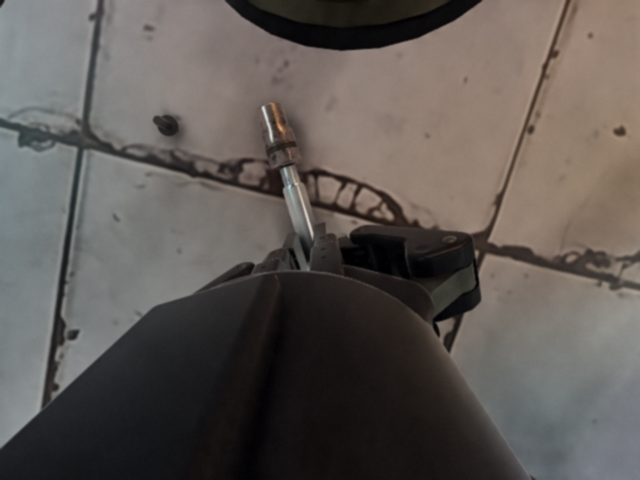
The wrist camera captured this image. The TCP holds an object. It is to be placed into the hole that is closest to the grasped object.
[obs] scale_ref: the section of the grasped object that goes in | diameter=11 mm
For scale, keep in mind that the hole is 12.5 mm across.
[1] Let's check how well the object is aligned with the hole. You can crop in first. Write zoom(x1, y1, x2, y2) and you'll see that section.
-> zoom(230, 140, 330, 240)
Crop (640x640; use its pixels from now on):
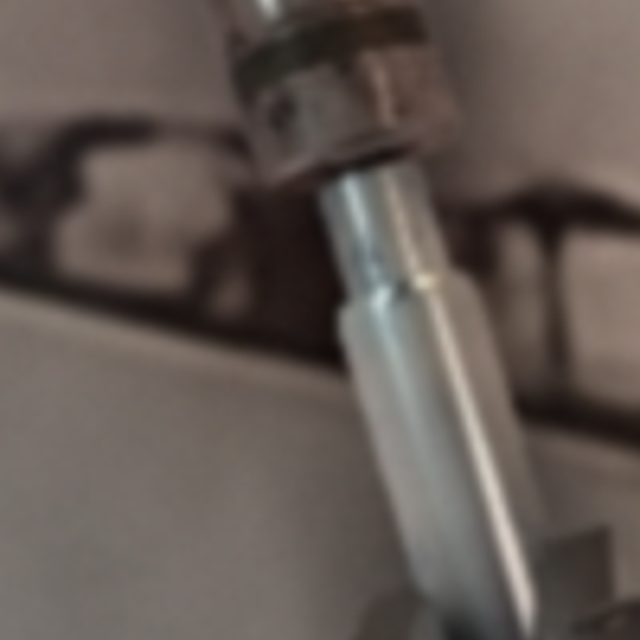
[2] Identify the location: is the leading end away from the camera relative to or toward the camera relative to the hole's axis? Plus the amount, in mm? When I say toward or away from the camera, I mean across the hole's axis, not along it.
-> Hard to tell from this view: probably between 7.0 mm toward and 11.0 mm away. I'd look again from closer, or from another side.
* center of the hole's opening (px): (364,162)
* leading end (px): (369,182)
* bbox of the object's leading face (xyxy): [318, 163, 419, 200]
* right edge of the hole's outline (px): (421,144)
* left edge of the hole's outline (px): (307,180)
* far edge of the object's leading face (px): (372,193)
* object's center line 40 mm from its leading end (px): (481,547)
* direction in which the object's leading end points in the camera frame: [-0.29, -0.95, -0.06]
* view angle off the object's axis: 78 degrees
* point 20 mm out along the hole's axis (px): (423,344)
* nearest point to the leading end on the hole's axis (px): (371,185)
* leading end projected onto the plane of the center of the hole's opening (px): (361,159)
